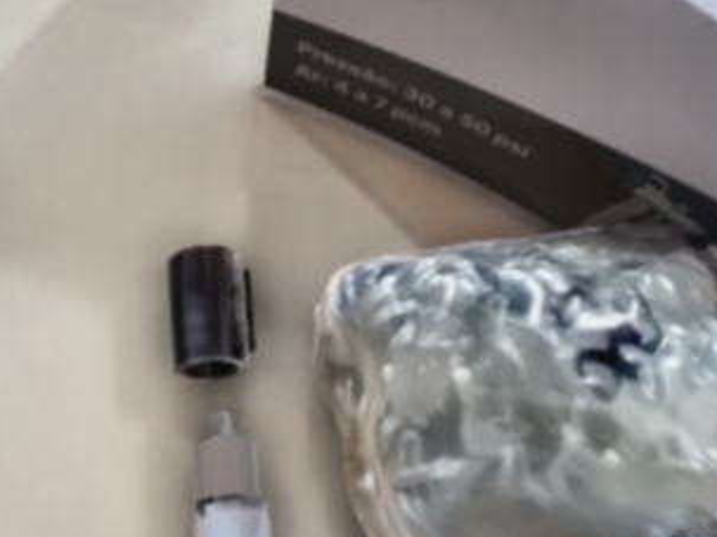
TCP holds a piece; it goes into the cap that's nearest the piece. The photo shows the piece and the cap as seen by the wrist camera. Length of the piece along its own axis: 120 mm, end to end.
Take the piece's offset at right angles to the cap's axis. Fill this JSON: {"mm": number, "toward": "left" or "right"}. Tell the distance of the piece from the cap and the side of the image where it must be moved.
{"mm": 1.7, "toward": "left"}

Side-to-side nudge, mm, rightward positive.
-1.7 mm
